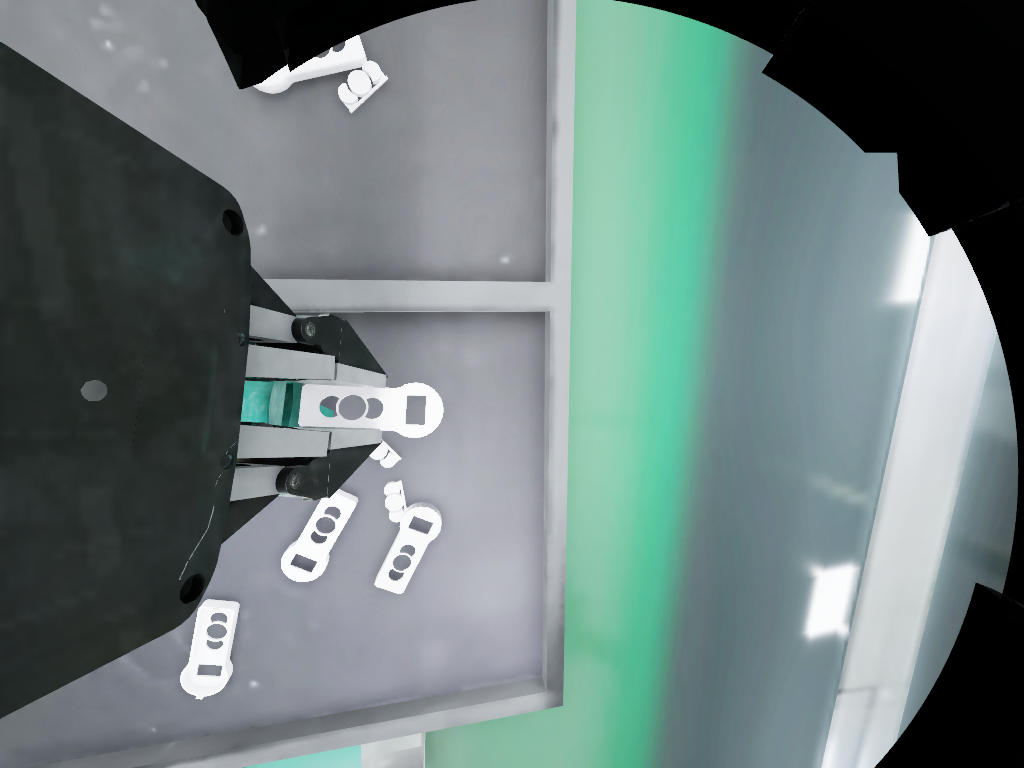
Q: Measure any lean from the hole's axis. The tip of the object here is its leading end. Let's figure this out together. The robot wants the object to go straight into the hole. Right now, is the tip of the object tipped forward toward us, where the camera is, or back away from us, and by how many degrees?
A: Forward toward us, 6 degrees.

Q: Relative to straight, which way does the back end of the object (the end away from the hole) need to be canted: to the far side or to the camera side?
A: Camera side

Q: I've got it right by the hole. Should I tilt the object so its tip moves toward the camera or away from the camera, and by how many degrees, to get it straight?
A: Tip away from the camera, 6°

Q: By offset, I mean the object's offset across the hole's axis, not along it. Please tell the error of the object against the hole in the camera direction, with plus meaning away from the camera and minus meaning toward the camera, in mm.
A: +6.2 mm
